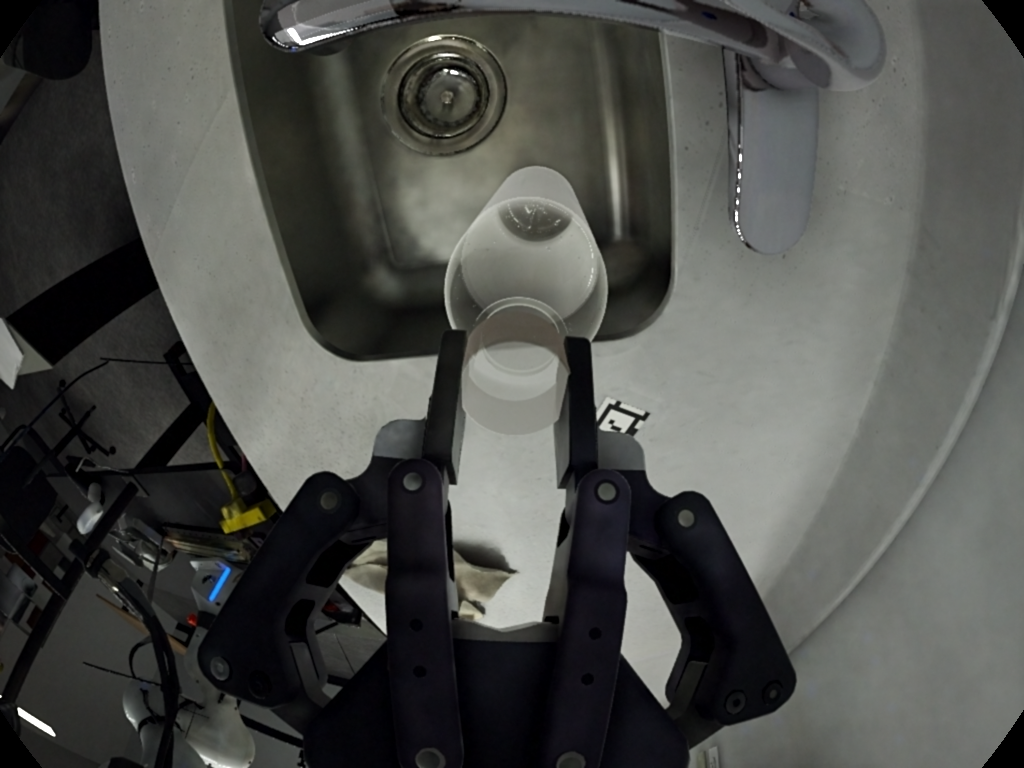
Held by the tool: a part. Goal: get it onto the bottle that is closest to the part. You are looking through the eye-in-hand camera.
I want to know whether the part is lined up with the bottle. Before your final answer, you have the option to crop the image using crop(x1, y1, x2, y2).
crop(430, 200, 660, 430)
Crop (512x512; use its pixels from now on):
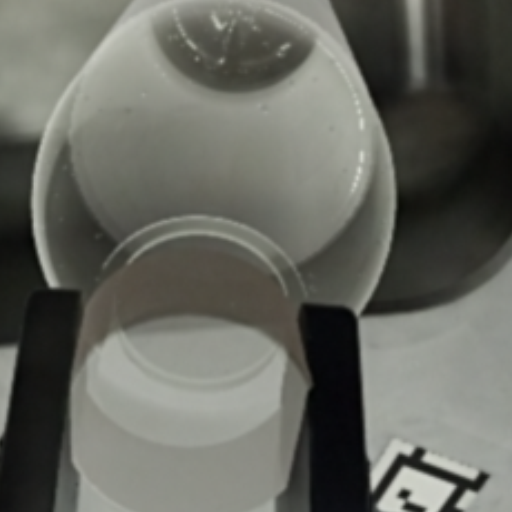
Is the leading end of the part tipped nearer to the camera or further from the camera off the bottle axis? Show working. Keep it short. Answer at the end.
If it were straight, the part would be seen about 31° from end-on
It's seen about 29° from end-on
Its tail end leans 31 - 29 = 2° nearer to the camera, so its leading end points further from the camera
So: further
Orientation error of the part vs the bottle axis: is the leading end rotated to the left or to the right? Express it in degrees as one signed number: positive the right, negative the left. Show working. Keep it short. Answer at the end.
Leading end at [189, 353]
10 mm back along its center line: [189, 392]
If it were straight, that would be at [183, 395]
The difference has a component of 5.7 px to the right
At about 8.27 px/mm, that's 5.7 / 8.27 = 0.7 mm
Its tail end leans asin(0.7 / 10) = 4° that way, so its leading end points to the left
So: -4
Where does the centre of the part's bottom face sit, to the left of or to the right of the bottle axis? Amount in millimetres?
0.8 mm left
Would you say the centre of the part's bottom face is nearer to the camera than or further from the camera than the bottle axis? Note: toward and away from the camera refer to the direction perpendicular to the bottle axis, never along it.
nearer
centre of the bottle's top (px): [199, 323]
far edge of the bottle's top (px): [186, 413]
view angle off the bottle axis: 29°
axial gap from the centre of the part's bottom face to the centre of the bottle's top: 18.4 mm
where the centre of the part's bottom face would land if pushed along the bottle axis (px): [198, 288]
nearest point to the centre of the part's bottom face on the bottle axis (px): [190, 390]
